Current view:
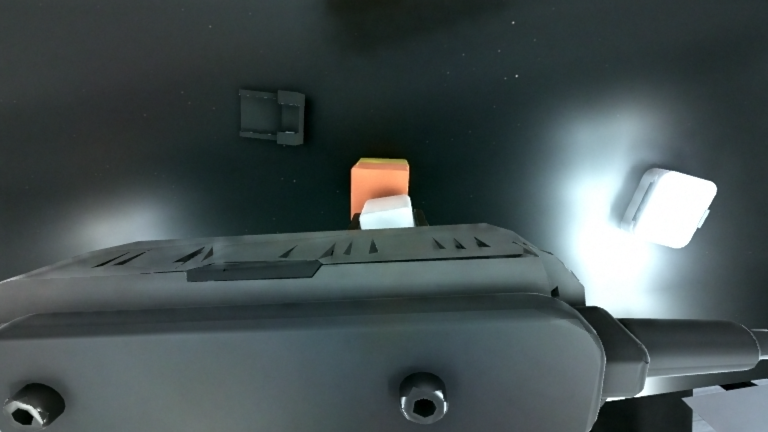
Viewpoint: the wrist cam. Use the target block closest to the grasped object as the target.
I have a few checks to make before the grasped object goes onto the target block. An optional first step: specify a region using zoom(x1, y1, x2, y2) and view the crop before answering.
zoom(300, 120, 480, 300)
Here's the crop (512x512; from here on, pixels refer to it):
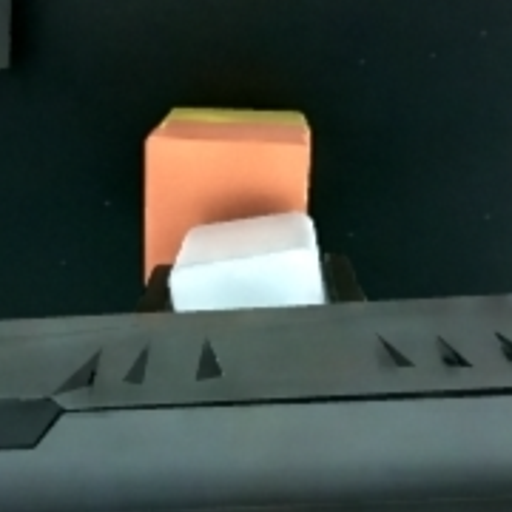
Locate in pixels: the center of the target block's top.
(224, 224)
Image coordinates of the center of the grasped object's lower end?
(258, 292)
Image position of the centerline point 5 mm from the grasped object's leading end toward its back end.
(258, 300)
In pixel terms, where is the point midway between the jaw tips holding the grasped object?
(257, 297)
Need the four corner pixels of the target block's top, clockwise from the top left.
(144, 135), (310, 141), (301, 308), (143, 301)
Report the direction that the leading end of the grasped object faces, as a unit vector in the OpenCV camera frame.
[0.04, -0.28, 0.96]
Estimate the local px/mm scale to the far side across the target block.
4.7
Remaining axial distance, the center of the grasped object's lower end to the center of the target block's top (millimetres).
Unclear when looking along the axis: about 0 to 6 mm. A look from the side would settle it.
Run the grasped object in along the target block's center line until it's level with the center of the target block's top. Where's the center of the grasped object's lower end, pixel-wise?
(258, 289)
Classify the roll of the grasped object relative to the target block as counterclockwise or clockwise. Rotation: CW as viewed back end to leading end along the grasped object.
Counterclockwise
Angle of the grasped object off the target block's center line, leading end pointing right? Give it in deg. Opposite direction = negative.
1.3
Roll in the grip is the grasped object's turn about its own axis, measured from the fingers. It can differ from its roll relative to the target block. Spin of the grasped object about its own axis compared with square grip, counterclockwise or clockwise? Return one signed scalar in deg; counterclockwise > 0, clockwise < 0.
5.1
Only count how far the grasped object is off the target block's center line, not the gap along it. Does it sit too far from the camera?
Yes.
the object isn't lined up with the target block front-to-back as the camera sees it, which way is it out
back, away from the camera
